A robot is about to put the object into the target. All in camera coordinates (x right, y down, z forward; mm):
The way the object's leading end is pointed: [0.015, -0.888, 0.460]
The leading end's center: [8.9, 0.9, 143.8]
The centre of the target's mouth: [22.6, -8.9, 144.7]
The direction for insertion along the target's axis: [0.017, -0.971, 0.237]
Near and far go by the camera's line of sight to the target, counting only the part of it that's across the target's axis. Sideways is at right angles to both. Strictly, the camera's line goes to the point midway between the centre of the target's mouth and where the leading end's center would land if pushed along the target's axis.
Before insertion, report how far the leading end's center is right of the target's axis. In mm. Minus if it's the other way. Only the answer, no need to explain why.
-13.6
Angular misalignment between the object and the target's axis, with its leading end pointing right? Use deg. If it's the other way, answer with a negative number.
-1.6
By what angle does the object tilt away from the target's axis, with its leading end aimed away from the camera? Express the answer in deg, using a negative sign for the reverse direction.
13.6
